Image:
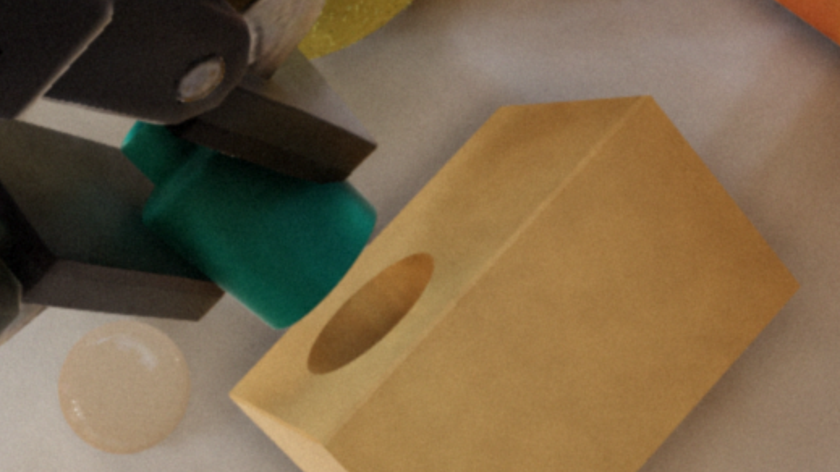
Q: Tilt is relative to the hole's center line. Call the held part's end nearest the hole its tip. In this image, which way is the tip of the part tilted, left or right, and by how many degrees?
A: Right, 5 degrees

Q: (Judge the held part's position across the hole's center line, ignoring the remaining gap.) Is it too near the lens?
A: Yes

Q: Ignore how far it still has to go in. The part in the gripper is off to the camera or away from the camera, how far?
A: To the camera, 6 mm.

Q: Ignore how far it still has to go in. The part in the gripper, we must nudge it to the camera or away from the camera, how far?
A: Away from the camera, 6 mm.
